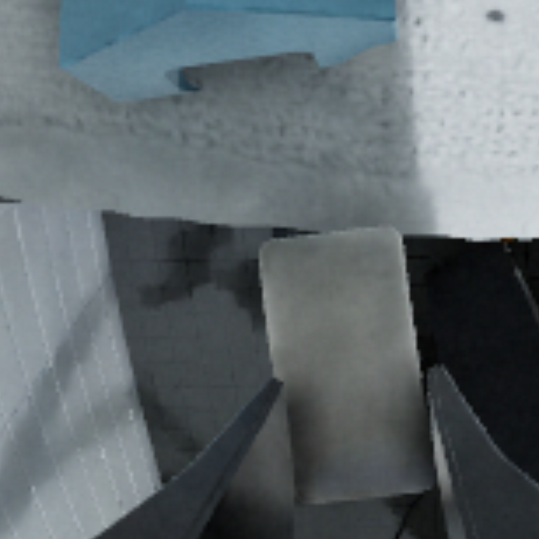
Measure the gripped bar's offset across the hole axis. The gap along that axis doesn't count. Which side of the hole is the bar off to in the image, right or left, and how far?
Right, 13.2 mm
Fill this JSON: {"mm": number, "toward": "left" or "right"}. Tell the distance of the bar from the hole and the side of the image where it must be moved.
{"mm": 13.2, "toward": "left"}
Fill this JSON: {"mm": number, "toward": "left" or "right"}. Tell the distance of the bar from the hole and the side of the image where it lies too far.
{"mm": 13.2, "toward": "right"}
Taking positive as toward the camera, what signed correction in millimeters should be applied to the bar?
+3.9 mm
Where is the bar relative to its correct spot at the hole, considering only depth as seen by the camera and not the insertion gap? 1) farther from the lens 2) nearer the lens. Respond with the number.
1
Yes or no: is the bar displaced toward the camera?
No
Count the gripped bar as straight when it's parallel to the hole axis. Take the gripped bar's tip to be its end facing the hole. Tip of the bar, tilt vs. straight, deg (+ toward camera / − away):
-3°
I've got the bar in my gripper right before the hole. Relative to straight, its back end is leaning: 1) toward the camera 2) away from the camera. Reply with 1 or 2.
1
